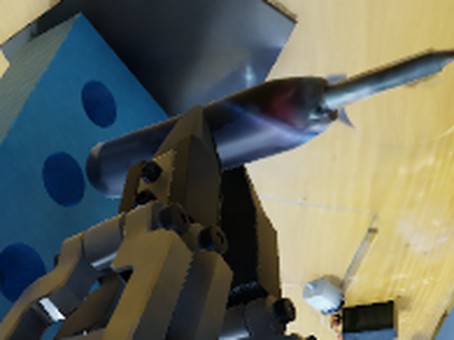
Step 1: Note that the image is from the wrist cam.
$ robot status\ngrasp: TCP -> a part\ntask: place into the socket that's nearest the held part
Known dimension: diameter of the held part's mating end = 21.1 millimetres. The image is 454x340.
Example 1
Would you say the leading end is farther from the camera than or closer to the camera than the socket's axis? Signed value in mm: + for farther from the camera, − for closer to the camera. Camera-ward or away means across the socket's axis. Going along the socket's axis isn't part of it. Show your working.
Leading end at (101, 172), socket at (64, 179)
Gap along the axis ≈ 19.5 mm
Pushed straight in, it lands at (65, 183)
Its miss has a component of 0.3 px closer to the camera
Scale that way ≈ 1.8 px/mm
Offset = 0.3 / 1.8 = 0.2 mm
Answer: -0.2
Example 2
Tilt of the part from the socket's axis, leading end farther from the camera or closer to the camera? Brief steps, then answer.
If it were straight, the part would be seen about 49° from end-on
It's seen about 43° from end-on
Its tail end leans 49 - 43 = 6° closer to the camera, so its leading end points farther from the camera
Answer: farther
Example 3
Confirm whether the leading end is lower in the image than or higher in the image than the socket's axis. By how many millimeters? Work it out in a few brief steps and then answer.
Leading end at (101, 172), socket at (64, 179)
Gap along the axis ≈ 19.5 mm
Pushed straight in, it lands at (65, 183)
Its miss has a component of 4.3 px down in the image
Scale that way ≈ 2.57 px/mm
Offset = 4.3 / 2.57 = 1.7 mm
Answer: lower, 1.7 mm
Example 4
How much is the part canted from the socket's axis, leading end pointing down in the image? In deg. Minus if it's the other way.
0
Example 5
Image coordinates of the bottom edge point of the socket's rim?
(73, 206)
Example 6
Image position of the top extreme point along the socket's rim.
(56, 151)
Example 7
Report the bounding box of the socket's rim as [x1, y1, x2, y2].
[42, 151, 85, 207]
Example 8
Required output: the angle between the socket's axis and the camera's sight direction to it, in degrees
45°
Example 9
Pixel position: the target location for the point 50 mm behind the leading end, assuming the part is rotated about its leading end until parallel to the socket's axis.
(216, 136)
